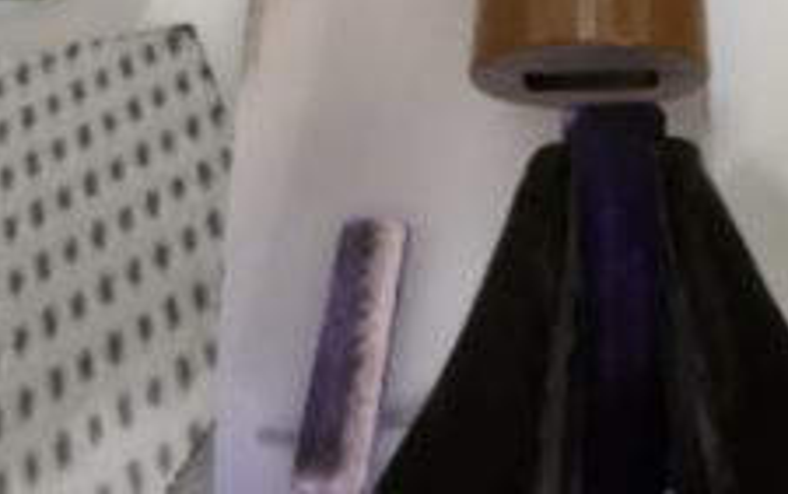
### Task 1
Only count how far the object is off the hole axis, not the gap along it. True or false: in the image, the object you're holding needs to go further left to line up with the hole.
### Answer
True
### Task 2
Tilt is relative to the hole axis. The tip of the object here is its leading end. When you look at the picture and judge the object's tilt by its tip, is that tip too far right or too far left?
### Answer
The tip is too far left.
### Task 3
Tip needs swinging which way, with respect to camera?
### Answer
Away from the camera.
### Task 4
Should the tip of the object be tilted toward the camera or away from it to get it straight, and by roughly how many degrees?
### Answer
Away from the camera, 16°
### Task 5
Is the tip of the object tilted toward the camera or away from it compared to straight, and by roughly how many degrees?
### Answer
Toward the camera, 16°
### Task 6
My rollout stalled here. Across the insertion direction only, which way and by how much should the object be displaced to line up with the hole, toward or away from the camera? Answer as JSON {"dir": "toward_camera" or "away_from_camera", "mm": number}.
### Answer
{"dir": "away_from_camera", "mm": 4}
